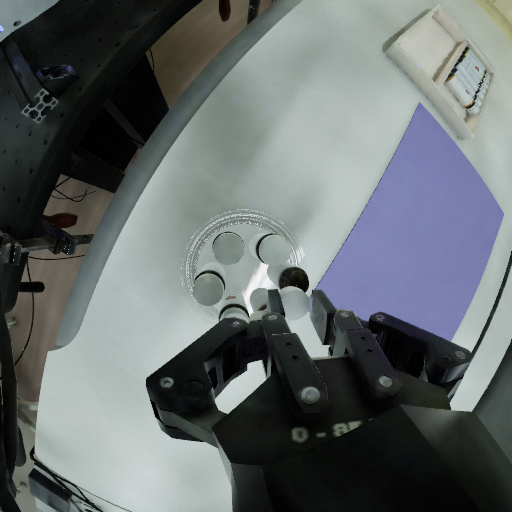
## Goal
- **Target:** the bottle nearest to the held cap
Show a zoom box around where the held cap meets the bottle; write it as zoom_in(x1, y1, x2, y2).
zoom_in(240, 260, 340, 360)
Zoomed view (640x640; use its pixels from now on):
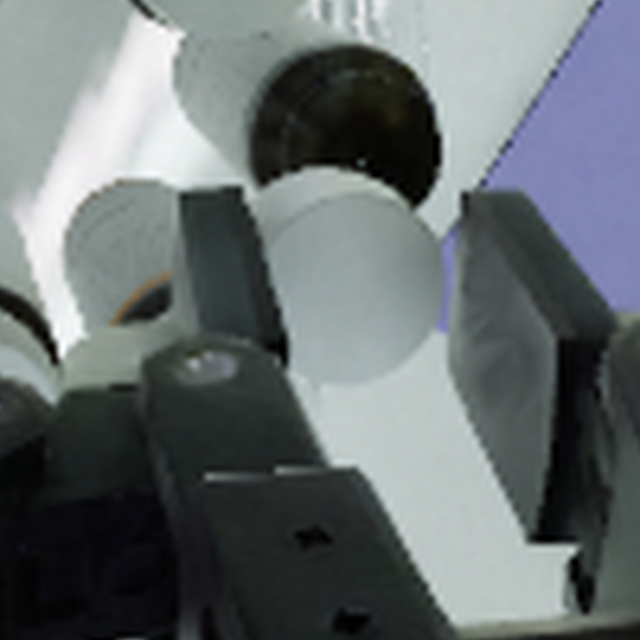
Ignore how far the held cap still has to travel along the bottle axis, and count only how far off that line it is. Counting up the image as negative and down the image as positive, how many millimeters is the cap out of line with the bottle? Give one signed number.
+9.6 mm
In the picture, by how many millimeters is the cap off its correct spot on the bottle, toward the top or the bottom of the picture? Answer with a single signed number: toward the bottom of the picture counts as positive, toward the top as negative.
+9.6 mm
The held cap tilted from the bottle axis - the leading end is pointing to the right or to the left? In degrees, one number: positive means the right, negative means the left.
0
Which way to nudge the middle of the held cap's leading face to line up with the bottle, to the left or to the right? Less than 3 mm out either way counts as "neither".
right
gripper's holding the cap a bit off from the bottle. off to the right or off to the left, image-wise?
to the left
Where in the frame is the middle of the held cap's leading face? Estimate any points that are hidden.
[317, 258]
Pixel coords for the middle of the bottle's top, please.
[368, 157]
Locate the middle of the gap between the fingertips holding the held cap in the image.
[339, 270]
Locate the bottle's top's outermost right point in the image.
[443, 154]
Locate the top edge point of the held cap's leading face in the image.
[319, 167]
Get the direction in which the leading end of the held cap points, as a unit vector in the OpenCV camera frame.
[-0.12, -0.09, 0.99]
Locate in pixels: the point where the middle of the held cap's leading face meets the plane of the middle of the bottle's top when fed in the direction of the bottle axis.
[300, 241]
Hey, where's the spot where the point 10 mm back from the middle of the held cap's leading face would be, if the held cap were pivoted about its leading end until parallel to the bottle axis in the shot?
[340, 282]
